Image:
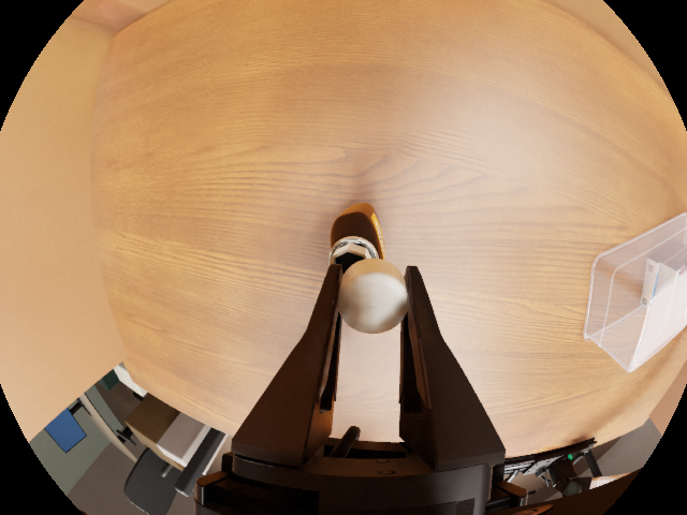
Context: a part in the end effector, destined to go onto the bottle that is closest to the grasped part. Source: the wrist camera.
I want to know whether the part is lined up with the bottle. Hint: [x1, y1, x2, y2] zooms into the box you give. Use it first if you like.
[280, 200, 430, 350]
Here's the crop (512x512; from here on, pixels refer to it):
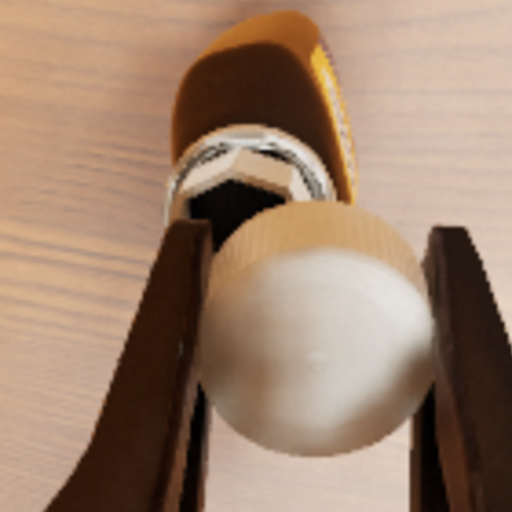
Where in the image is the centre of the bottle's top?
(237,244)
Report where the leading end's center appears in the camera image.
(315,304)
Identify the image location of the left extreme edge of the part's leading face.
(206,281)
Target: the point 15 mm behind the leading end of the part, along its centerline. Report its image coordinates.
(316,359)
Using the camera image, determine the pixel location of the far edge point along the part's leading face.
(290,397)
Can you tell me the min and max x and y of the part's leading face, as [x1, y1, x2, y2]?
[204, 198, 426, 399]
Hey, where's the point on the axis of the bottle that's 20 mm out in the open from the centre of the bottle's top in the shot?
(217,299)
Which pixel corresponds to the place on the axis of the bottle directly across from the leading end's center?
(219,294)
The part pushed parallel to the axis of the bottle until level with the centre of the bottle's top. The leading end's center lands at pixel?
(321,253)
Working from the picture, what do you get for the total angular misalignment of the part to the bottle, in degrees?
4°
